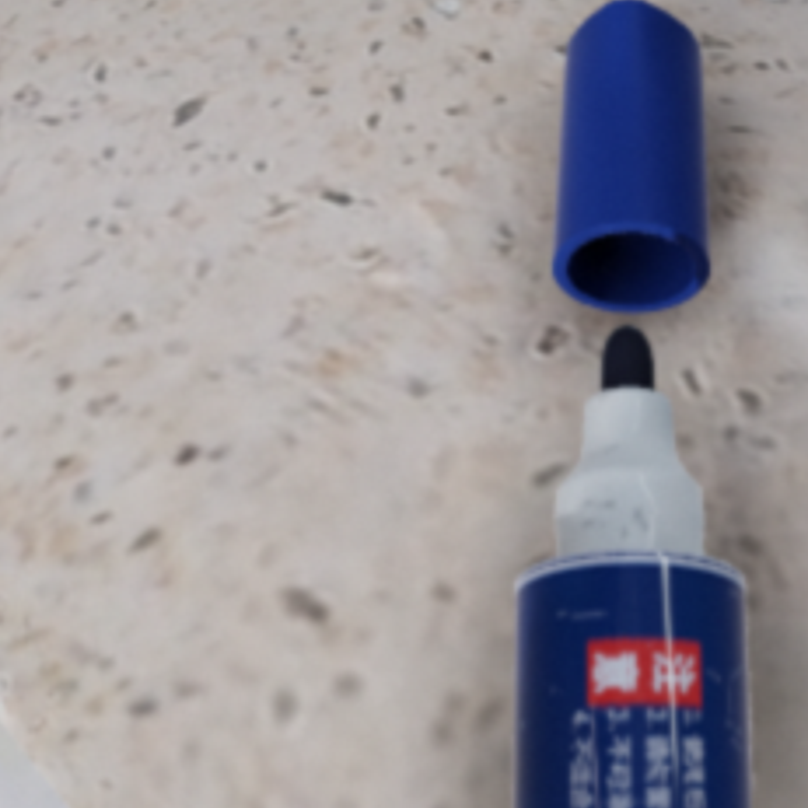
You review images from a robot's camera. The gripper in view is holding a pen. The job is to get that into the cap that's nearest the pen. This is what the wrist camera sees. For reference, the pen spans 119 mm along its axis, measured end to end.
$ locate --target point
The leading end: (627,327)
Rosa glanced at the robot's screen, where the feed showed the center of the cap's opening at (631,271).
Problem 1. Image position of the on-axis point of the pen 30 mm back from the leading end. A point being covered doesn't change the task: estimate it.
(631,659)

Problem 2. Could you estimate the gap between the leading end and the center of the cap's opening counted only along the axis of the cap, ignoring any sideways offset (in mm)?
12 mm

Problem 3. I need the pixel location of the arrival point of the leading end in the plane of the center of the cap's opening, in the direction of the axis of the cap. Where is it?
(628,220)

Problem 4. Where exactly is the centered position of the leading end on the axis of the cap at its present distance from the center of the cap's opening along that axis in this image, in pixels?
(630,375)

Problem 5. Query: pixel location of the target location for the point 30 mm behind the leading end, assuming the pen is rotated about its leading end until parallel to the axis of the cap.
(623,652)

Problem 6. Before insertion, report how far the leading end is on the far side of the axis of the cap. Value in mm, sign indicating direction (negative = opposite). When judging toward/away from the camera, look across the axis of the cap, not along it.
-8

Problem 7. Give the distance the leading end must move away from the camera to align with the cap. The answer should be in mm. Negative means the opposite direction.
8

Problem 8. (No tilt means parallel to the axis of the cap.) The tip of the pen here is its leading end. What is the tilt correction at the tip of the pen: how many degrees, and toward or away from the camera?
3.8° away from the camera

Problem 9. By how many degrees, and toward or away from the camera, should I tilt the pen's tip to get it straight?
3.8 degrees, away from the camera.

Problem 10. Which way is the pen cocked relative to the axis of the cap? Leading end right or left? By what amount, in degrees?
left, 1.1°

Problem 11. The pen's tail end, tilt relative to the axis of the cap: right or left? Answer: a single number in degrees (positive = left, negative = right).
-1.1
